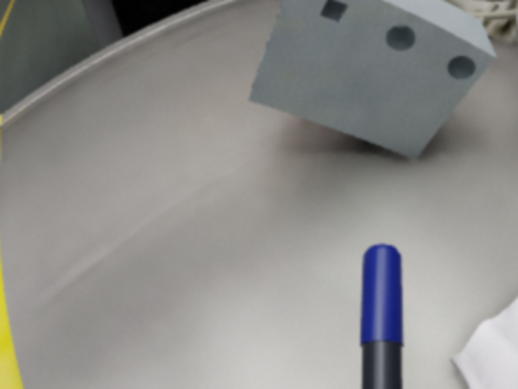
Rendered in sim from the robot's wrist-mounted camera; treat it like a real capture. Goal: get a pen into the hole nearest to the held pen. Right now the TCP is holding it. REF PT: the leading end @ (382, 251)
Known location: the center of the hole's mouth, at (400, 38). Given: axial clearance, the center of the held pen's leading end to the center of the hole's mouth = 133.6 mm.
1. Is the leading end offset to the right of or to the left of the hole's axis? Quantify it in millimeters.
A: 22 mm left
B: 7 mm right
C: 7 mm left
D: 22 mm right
C

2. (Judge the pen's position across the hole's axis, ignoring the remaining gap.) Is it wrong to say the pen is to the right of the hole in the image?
Yes

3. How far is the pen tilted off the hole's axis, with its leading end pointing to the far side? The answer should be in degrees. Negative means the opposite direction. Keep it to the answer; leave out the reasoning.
-9

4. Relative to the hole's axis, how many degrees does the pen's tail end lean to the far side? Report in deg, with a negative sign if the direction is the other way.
9

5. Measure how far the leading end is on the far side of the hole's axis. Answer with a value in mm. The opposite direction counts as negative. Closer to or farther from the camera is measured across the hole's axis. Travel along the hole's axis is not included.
3

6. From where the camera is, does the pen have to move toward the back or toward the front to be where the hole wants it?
front

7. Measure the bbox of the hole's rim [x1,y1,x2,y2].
[385, 25, 415, 50]

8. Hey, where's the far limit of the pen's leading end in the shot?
(382, 259)

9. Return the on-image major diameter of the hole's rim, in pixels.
30 px

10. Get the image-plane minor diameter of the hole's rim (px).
25 px

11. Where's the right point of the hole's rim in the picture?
(415, 38)

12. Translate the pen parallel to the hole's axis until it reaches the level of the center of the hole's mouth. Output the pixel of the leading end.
(387, 43)
